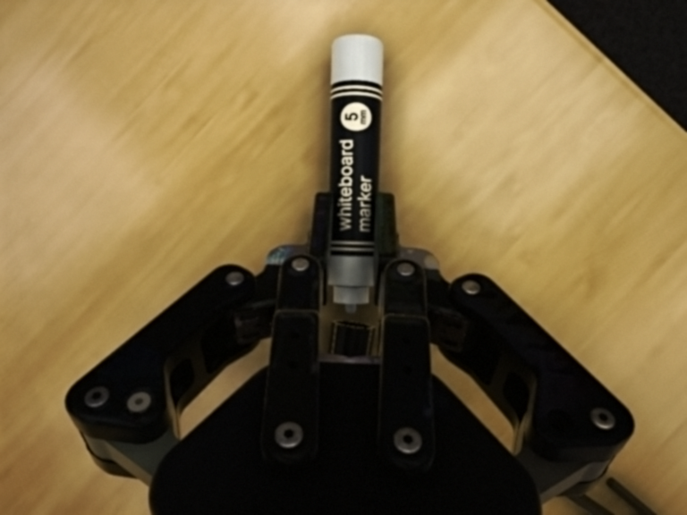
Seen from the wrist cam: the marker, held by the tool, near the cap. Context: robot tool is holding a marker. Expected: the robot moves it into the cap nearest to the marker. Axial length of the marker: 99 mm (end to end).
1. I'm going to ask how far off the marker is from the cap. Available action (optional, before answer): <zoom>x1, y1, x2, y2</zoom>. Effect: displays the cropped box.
<zoom>250, 160, 440, 350</zoom>
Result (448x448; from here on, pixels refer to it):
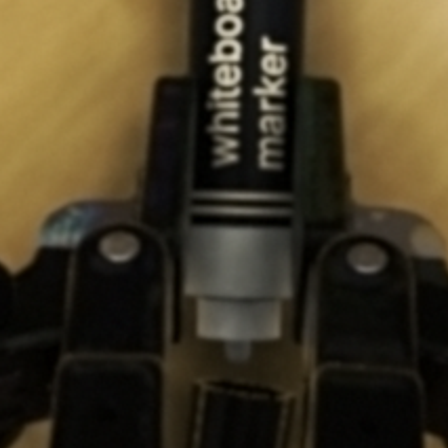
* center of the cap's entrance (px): (244, 388)
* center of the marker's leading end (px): (237, 363)
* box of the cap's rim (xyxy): [202, 380, 286, 396]
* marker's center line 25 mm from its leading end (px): (241, 202)
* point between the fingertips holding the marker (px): (245, 124)
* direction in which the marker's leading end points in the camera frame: [-0.03, 1.00, 0.01]
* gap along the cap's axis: 3.9 mm
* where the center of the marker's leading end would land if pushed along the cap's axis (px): (234, 388)

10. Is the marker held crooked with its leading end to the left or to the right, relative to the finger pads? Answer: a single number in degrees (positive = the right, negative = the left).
1

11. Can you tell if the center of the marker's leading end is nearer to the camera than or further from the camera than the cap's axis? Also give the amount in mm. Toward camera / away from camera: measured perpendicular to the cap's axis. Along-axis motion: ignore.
Hard to tell from this view: somewhere between 5.0 mm nearer and 6.0 mm further. A closer look or another angle would help.
